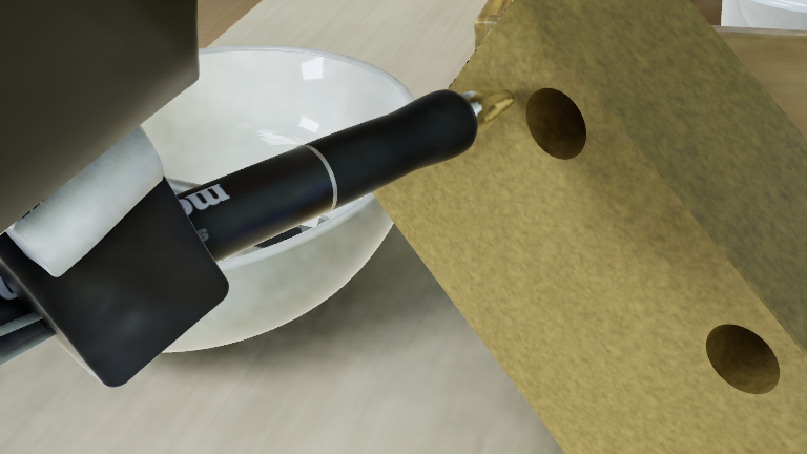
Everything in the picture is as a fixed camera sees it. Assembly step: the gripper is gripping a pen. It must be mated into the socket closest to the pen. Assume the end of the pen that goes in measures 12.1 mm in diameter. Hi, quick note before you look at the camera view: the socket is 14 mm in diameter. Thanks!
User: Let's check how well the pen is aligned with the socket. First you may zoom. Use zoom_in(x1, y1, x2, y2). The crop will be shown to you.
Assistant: zoom_in(270, 0, 650, 380)
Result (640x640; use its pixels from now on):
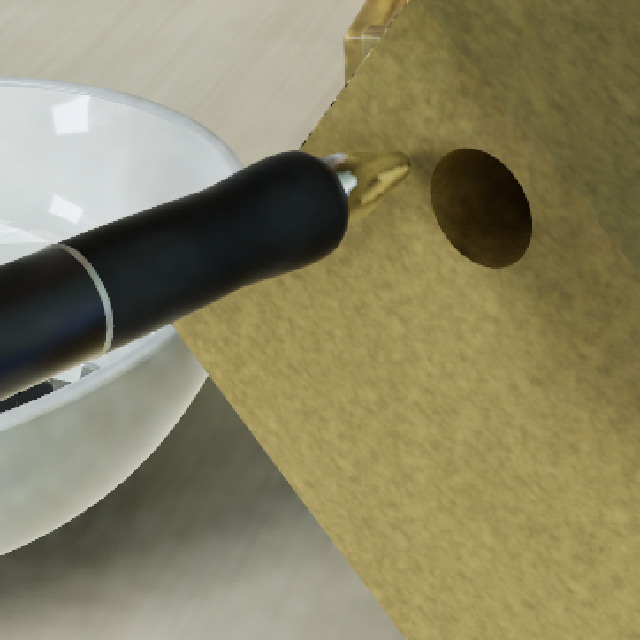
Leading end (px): (402, 163)
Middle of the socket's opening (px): (480, 208)
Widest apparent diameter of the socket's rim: 129 px
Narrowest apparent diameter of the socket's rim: 91 px
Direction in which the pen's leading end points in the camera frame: [0.73, -0.36, 0.58]
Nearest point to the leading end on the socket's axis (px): (468, 215)
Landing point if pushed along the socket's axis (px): (415, 156)
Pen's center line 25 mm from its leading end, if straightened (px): (241, 250)
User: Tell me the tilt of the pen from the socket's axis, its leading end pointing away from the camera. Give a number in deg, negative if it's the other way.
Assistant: 2
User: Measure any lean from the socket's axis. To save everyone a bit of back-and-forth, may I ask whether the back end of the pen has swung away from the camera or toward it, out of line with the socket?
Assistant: Toward
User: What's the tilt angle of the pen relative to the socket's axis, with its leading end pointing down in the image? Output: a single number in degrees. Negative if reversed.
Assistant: 4
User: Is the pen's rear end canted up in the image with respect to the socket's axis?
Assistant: Yes
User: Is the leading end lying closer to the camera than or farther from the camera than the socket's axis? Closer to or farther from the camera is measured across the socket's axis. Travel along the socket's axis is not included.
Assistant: Farther
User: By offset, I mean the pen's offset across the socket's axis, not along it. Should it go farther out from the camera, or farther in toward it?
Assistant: Farther in toward the camera, 5.0 mm.
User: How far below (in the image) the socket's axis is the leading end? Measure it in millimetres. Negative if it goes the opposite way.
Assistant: -8.5
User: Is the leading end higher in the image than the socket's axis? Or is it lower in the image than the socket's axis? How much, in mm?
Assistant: 8.5 mm higher
